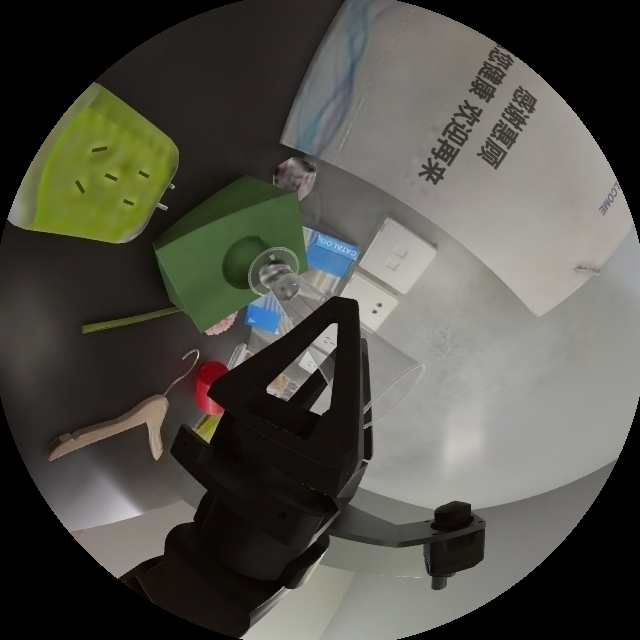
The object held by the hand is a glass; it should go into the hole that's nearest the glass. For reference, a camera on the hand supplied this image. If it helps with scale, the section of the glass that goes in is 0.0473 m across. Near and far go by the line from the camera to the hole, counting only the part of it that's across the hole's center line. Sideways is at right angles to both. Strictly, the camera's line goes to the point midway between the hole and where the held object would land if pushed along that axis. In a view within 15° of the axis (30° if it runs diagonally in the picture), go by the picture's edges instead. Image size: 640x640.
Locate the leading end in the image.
(274, 272)

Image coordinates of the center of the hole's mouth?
(248, 263)

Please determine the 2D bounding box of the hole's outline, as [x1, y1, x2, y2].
[222, 235, 273, 289]

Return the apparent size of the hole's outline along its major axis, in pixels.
57 px

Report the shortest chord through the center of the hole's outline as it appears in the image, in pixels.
47 px

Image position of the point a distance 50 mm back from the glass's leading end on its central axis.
(302, 303)

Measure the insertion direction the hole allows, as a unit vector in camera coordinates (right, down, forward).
[-0.66, -0.49, 0.57]

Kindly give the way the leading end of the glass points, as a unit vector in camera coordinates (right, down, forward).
[-0.54, -0.58, 0.61]

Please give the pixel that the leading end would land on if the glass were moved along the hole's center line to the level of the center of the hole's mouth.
(264, 265)

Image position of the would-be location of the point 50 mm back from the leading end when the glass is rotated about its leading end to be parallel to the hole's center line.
(311, 297)

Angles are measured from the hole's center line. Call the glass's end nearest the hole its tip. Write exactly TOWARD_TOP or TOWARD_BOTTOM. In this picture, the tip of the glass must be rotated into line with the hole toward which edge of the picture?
TOWARD_BOTTOM

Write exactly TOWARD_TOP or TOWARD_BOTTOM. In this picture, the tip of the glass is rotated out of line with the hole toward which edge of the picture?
TOWARD_TOP

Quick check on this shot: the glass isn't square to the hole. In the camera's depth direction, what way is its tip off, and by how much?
Away from the camera, 4°

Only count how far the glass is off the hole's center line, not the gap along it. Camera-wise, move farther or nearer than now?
Nearer

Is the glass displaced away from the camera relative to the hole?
Yes
